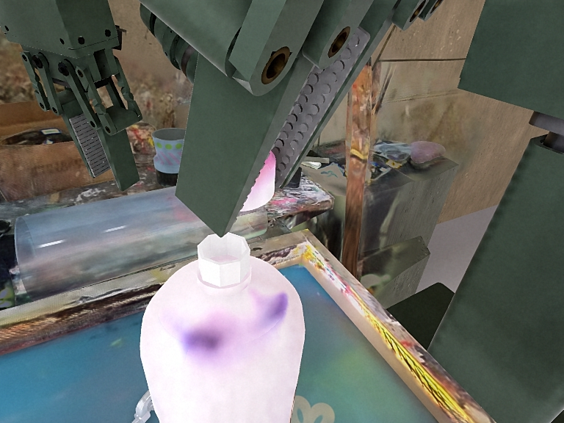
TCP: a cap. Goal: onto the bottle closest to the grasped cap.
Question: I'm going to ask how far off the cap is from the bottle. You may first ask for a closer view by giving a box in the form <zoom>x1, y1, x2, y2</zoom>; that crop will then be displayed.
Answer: <zoom>150, 150, 300, 300</zoom>
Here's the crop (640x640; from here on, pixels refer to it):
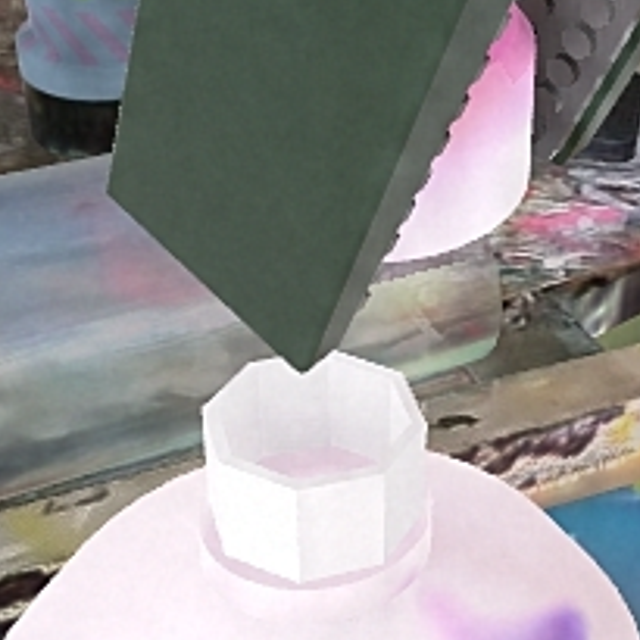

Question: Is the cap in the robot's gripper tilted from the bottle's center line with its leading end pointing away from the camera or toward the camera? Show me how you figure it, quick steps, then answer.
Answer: Leading end at (380, 172)
10 mm back along its center line: (377, 79)
If it were straight, that would be at (380, 73)
The difference has a component of 4.9 px toward the camera
At about 5.09 px/mm, that's 4.9 / 5.09 = 1.0 mm
Its top leans asin(1.0 / 10) = 6° that way, so its leading end points away from the camera
Final answer: away

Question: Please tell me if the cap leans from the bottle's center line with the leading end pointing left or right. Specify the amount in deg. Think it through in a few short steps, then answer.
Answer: Leading end at (380, 172)
10 mm back along its center line: (377, 79)
If it were straight, that would be at (380, 73)
The difference has a component of 3.6 px left
At about 11.45 px/mm, that's 3.6 / 11.45 = 0.3 mm
Its top leans asin(0.3 / 10) = 2° that way, so its leading end points right
Final answer: right, 2°

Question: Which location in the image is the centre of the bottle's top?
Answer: (314, 415)

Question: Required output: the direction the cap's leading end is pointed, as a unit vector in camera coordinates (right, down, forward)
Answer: [-0.05, 0.78, 0.63]

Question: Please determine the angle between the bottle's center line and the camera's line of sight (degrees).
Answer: 51°

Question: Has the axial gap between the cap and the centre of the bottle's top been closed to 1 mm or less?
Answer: no

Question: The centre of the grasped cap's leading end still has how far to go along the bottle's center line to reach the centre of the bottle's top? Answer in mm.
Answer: 28.2 mm

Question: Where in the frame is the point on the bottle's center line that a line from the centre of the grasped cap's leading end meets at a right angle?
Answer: (309, 174)

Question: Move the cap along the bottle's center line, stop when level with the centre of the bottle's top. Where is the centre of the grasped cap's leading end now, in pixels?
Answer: (378, 411)
